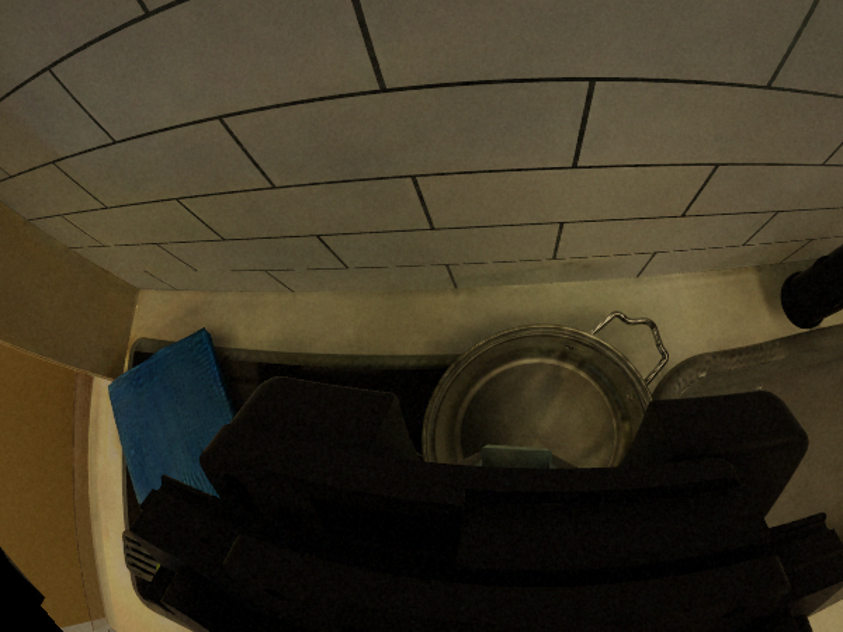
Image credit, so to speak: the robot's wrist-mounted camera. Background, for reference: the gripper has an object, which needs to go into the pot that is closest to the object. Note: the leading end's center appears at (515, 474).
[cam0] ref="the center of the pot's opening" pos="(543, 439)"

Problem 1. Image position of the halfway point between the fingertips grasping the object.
(512, 462)
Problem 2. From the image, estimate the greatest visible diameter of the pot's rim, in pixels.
229
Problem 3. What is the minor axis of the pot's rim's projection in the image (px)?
217
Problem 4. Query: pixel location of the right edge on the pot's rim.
(655, 432)
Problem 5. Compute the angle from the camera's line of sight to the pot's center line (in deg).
4
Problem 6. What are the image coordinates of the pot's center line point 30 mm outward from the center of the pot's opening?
(548, 442)
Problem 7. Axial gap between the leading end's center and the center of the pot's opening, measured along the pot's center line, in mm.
Hard to tell when looking along the axis: roughly 0 to 18 mm. A look from the side would settle it.
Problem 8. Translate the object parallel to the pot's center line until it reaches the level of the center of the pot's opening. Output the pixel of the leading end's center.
(515, 472)
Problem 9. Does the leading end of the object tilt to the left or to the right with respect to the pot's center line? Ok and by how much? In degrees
Unclear from this view: probably between 36° left and 38° right. A closer look or another angle would help.
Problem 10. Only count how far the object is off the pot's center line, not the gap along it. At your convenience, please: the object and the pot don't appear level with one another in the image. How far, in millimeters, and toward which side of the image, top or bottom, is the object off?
Toward the bottom, 14 mm
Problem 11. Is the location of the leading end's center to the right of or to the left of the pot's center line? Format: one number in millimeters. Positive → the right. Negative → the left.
-11
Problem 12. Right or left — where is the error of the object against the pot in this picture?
Left
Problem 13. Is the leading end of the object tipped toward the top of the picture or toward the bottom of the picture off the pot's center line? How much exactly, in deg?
Hard to tell from this view: probably between 42° up and 33° down. I'd look again from closer, or from another side.
